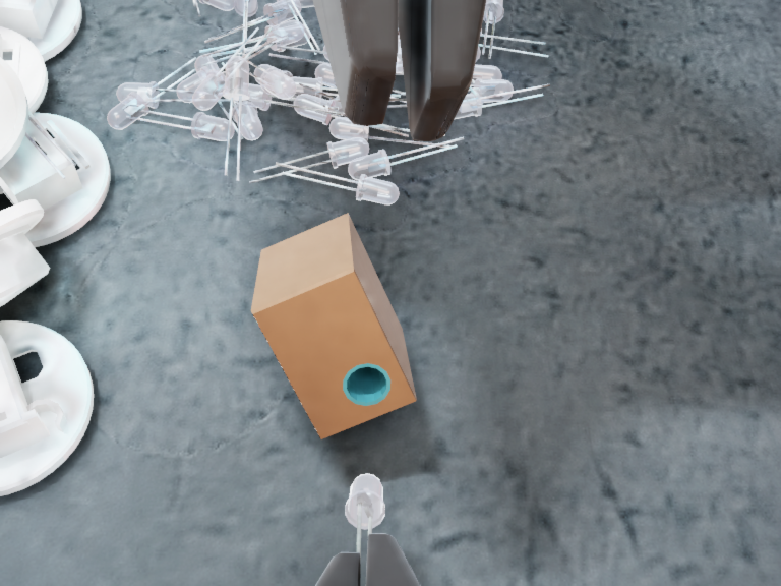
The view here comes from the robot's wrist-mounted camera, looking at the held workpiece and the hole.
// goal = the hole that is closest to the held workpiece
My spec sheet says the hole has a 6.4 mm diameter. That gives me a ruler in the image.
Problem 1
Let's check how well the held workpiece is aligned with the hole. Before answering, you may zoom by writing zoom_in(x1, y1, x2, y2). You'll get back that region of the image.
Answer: zoom_in(220, 276, 530, 586)
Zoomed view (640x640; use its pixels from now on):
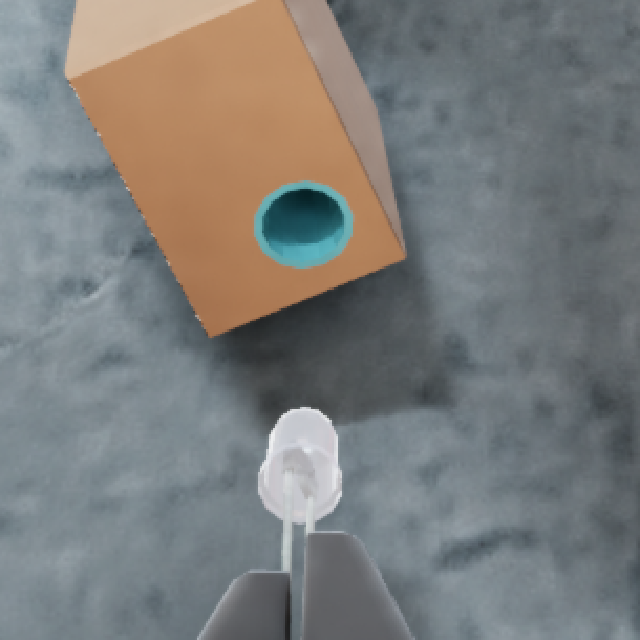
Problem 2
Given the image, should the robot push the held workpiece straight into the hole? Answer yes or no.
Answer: No. Swing the held workpiece's rear end 4° right and 9° away from the camera, pivoting on its leading end. Move the held workpiece 1.3 mm right and 9.6 mm towards the camera. Then guide it straight in.
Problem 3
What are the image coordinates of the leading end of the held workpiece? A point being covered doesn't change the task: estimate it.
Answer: [305, 427]
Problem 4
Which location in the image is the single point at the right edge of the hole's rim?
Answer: [345, 221]
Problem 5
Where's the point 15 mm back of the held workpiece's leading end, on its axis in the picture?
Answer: [296, 536]
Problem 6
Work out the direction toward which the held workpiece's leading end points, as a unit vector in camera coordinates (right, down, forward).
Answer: [0.01, -0.25, 0.97]
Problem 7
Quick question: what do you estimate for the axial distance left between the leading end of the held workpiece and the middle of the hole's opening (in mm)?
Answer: 12.4
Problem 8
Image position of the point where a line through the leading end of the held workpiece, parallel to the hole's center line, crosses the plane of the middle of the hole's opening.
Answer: [296, 333]
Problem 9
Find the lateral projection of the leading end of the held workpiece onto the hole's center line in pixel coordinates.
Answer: [312, 312]
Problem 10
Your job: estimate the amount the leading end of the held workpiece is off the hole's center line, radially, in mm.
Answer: 9.7
